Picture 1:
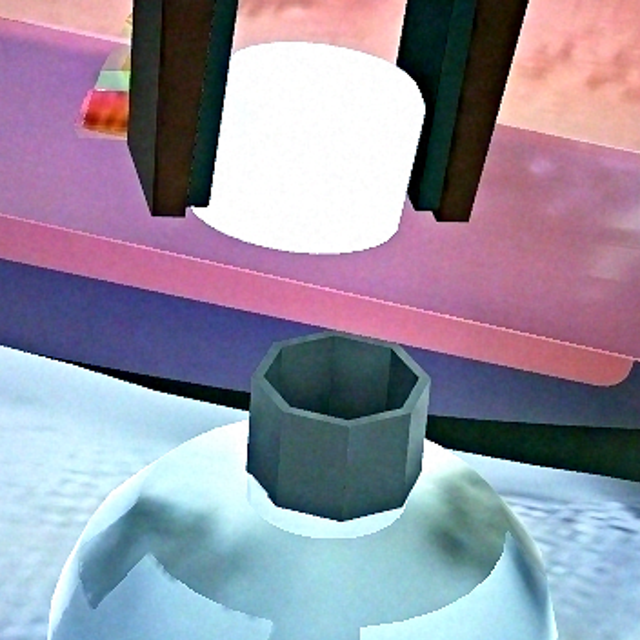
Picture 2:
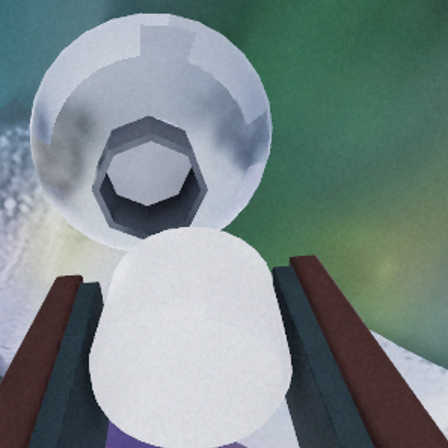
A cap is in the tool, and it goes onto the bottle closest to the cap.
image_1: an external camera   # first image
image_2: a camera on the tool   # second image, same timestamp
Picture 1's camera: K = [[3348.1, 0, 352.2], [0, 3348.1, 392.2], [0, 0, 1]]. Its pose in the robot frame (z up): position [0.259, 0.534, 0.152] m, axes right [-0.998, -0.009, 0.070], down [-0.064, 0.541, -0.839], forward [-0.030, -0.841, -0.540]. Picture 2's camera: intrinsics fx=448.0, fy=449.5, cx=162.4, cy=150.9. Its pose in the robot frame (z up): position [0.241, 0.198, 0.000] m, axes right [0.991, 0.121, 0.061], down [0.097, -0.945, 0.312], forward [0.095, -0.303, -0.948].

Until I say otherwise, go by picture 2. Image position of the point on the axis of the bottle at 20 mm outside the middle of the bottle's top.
[155, 238]
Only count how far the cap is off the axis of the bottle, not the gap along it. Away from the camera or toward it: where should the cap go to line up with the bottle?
Toward it
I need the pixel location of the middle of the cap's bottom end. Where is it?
[191, 295]
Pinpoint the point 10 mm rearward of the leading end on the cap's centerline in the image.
[193, 341]
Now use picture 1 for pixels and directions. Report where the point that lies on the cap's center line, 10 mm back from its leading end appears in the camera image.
[303, 138]
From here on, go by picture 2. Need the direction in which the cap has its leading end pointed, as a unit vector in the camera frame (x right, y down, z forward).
[0.02, -0.41, 0.91]
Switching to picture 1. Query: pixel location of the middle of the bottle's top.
[340, 377]
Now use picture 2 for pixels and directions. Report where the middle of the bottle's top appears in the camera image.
[150, 189]
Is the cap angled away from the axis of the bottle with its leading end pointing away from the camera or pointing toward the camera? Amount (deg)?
5° toward
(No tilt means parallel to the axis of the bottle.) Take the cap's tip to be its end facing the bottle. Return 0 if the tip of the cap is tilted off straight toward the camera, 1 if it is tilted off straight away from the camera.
0
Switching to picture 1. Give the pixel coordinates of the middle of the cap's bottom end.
[293, 208]
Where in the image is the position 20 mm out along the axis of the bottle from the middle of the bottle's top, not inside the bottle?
[351, 246]
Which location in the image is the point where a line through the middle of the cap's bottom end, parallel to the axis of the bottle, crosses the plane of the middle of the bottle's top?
[285, 329]
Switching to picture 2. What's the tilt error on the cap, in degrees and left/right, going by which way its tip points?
5° right
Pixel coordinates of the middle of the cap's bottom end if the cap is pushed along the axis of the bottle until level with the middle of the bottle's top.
[180, 240]
